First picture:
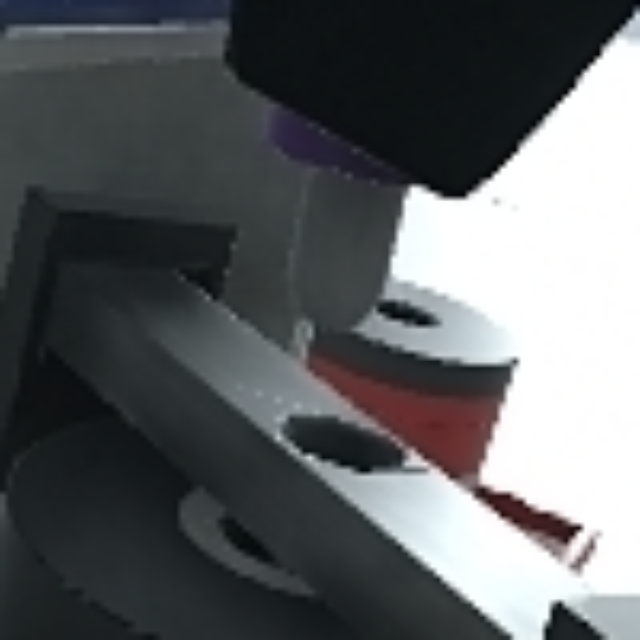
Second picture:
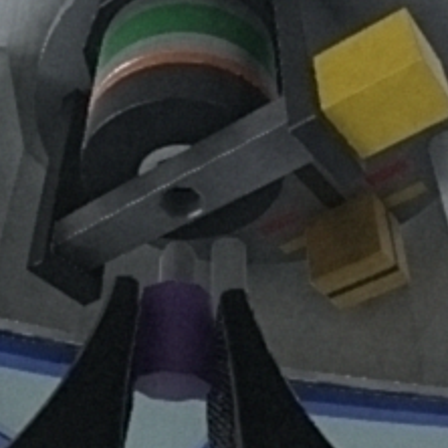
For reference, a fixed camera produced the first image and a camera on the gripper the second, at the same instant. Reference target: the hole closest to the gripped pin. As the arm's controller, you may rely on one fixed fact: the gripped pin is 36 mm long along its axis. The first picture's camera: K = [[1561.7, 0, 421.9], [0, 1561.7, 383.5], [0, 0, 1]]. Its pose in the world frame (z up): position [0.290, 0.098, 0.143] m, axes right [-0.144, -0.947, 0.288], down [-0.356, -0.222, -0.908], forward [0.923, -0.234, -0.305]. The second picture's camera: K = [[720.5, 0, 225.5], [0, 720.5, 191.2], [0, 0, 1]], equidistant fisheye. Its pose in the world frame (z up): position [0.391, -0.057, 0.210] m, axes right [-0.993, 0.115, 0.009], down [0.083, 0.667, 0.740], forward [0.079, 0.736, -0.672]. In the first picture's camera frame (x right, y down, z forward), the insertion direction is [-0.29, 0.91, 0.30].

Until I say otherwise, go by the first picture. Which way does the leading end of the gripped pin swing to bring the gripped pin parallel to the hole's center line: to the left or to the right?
Left
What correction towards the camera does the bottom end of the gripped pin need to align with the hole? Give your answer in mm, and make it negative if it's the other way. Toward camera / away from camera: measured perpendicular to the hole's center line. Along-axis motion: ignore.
0.1
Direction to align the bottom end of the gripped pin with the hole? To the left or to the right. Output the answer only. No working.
Right
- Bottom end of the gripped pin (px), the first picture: (327, 320)
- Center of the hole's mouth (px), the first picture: (342, 442)
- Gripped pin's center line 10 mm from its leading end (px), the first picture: (352, 208)
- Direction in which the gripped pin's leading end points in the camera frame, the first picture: [-0.22, 0.93, 0.30]
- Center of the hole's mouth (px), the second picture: (181, 203)
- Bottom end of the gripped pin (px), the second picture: (179, 247)
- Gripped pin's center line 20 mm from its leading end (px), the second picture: (175, 321)
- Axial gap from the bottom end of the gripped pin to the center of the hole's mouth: 10.3 mm
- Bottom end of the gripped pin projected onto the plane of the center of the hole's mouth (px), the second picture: (180, 214)
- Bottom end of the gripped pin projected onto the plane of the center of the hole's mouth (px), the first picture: (296, 428)
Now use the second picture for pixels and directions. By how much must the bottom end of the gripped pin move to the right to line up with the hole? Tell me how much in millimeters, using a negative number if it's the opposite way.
0.1
